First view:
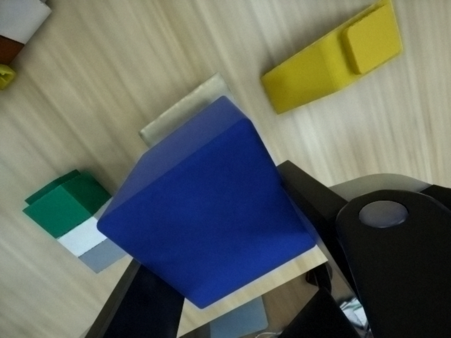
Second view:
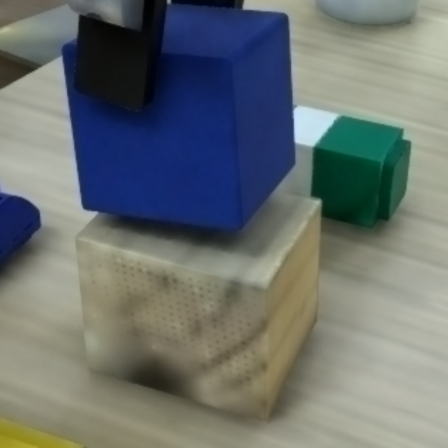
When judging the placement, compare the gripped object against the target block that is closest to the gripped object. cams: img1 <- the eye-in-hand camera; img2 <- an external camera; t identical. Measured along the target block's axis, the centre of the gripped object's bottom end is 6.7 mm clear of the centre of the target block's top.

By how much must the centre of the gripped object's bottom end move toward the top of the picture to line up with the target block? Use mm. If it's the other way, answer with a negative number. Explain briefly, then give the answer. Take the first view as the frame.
Leading end at [210, 165], target block at [210, 151]
Gap along the axis ≈ 6.7 mm
Pushed straight on, it lands at [210, 162]
Its miss has a component of 11.2 px toward the bottom of the picture
Scale that way ≈ 1.72 px/mm
Offset = 11.2 / 1.72 = 6.5 mm
Answer: 6.5
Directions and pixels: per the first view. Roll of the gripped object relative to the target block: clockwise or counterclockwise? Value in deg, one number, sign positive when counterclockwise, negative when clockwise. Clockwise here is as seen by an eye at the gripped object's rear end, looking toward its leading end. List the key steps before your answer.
Across its leading end, its midline runs from [172, 189] to [251, 140]
Matched to the target block, that would run from [172, 189] to [251, 141]
So it's rolled about 0°
Answer: 0
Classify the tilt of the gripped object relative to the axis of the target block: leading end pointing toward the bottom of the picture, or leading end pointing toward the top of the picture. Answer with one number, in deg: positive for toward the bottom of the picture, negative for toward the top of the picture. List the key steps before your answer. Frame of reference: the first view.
Leading end at [210, 165]
50 mm back along its center line: [219, 232]
If it were straight, that would be at [219, 213]
The difference has a component of 20.0 px toward the bottom of the picture
At about 2.87 px/mm, that's 20.0 / 2.87 = 7.0 mm
Its rear end leans asin(7.0 / 50) = 8° that way, so its leading end points toward the top of the picture
Answer: -8
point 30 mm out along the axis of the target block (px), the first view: [213, 166]
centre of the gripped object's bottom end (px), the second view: [194, 188]
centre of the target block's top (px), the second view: [204, 216]
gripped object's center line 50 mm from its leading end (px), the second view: [181, 34]
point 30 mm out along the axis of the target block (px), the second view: [205, 131]
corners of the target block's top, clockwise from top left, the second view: [65, 235], [153, 155], [331, 199], [266, 288]
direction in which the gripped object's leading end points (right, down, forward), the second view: [0.00, 0.92, 0.40]
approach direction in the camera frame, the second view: [-0.09, 0.87, 0.49]
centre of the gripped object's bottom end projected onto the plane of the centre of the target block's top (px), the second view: [194, 206]
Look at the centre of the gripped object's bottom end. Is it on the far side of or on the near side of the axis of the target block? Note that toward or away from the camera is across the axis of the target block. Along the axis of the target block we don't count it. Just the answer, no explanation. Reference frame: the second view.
far side
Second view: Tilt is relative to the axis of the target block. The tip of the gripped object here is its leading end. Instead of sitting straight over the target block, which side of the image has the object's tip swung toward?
Right
